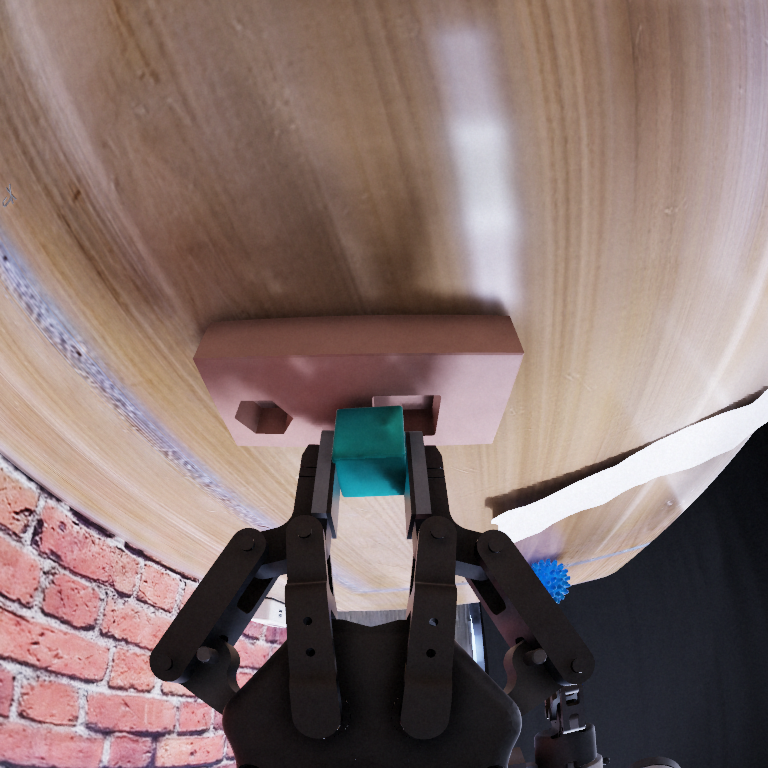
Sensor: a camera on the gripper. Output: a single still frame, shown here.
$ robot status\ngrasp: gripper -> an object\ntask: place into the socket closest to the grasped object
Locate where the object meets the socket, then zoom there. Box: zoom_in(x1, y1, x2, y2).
zoom_in(200, 270, 470, 540)
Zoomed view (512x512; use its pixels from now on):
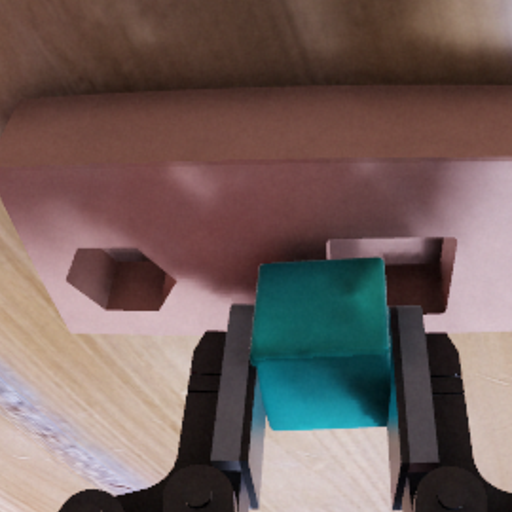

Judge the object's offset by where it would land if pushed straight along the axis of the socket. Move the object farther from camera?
No

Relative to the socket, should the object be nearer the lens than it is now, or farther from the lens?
Nearer

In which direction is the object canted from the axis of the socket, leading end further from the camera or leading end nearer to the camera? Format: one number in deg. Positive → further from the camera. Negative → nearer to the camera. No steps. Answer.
6

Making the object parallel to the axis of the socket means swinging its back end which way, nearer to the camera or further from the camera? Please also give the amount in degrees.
further, 6 degrees

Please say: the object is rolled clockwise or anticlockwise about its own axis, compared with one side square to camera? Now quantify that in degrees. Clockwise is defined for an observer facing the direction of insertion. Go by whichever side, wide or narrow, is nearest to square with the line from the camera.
anticlockwise, 6 degrees

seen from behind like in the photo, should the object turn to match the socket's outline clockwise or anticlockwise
clockwise

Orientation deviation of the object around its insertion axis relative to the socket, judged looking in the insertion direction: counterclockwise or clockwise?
counterclockwise

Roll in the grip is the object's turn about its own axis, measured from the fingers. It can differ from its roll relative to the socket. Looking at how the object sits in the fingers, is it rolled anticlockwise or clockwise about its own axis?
anticlockwise
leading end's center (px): [326, 300]
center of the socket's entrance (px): [390, 279]
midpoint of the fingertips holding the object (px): [326, 355]
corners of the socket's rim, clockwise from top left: [326, 239], [458, 237], [445, 314], [330, 316]
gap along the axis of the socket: 4 mm
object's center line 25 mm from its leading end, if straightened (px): [325, 400]
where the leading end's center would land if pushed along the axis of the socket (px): [326, 285]
